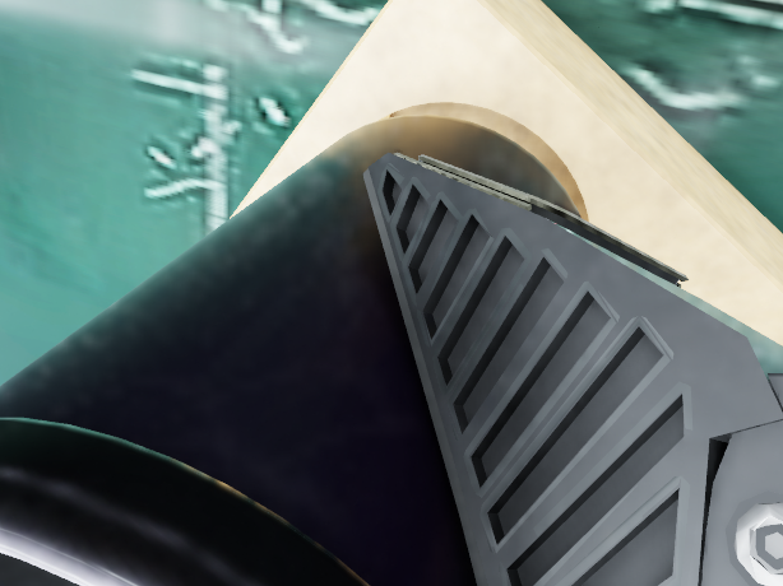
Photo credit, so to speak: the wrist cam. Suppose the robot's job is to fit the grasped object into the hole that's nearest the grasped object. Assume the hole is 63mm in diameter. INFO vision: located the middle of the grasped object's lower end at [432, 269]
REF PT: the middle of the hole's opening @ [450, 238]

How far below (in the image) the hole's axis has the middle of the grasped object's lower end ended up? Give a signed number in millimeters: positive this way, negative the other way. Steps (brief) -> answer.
Leading end at [432, 269], hole at [450, 238]
Gap along the axis ≈ 27.3 mm
Pushed straight in, it lands at [465, 218]
Its miss has a component of 22.6 px toward the top of the picture
Scale that way ≈ 4.02 px/mm
Offset = 22.6 / 4.02 = 5.6 mm
So: -5.6
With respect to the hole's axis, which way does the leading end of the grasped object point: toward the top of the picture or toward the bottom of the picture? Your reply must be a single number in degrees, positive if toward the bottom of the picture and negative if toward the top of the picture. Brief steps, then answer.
Leading end at [432, 269]
50 mm back along its center line: [331, 428]
If it were straight, that would be at [332, 425]
The difference has a component of 3.0 px toward the bottom of the picture
At about 5.86 px/mm, that's 3.0 / 5.86 = 0.5 mm
Its rear end leans asin(0.5 / 50) = 1° that way, so its leading end points toward the top of the picture
So: -1
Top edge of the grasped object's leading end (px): [436, 113]
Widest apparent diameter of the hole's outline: 274 px
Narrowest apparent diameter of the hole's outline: 244 px
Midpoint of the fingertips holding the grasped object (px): [296, 309]
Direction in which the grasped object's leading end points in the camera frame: [0.32, -0.45, 0.84]
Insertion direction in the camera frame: [0.32, -0.44, 0.84]
